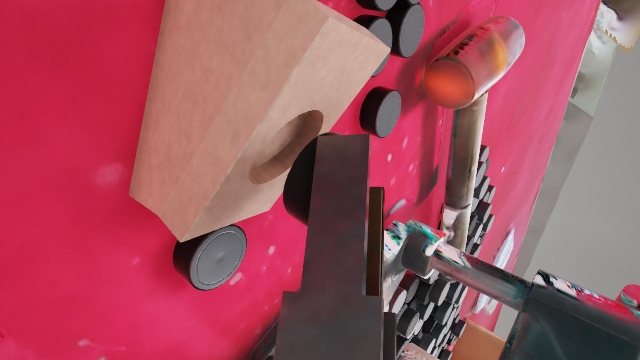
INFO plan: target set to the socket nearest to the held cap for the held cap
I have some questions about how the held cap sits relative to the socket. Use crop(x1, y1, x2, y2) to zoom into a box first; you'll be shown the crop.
crop(180, 60, 350, 230)
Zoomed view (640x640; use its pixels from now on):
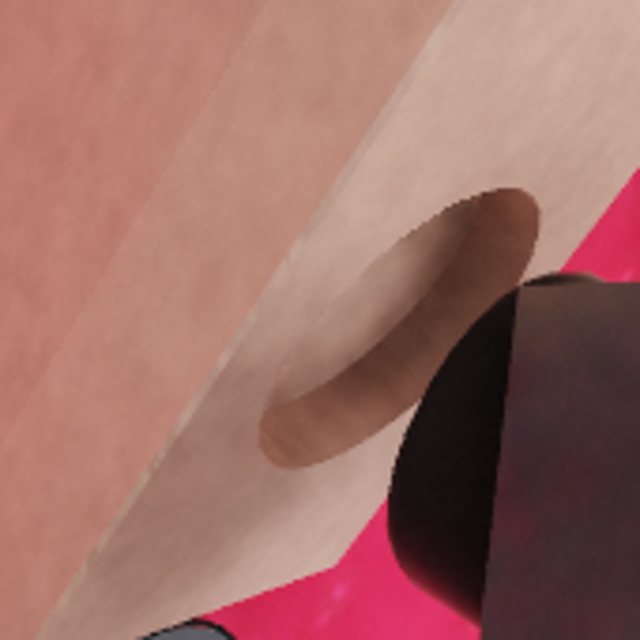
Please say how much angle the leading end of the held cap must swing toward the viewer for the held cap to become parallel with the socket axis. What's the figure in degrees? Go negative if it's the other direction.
11.6
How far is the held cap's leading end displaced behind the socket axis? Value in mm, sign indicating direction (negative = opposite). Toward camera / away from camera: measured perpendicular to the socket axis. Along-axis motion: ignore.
-0.2
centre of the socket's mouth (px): (404,334)
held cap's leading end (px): (499,428)
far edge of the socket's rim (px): (446,375)
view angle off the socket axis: 69.5°
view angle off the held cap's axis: 63.9°
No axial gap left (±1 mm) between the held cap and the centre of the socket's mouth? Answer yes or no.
no
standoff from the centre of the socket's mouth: 13.8 mm
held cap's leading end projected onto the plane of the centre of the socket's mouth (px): (404,333)
